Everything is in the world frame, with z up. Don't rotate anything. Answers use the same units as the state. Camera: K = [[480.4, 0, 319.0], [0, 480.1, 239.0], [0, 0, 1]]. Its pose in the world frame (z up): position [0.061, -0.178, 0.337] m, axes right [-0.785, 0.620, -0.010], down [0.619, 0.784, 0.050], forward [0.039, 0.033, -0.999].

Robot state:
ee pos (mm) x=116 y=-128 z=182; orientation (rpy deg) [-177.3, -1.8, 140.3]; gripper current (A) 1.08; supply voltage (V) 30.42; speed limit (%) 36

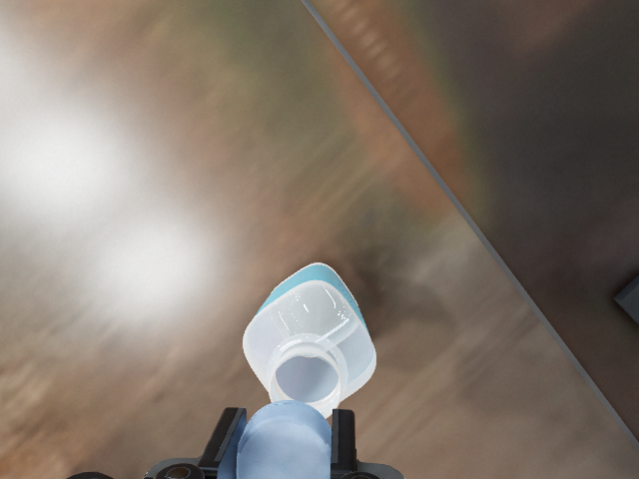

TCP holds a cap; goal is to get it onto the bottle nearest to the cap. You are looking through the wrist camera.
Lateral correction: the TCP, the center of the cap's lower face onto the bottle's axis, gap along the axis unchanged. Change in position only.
x=-13 y=-8 z=0
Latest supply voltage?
30.42 V
